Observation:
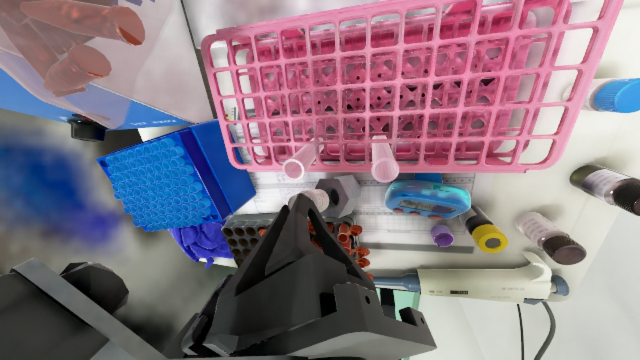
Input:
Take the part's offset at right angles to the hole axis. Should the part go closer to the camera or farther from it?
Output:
Closer

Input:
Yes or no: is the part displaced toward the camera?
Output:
No

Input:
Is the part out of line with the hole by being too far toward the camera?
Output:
No
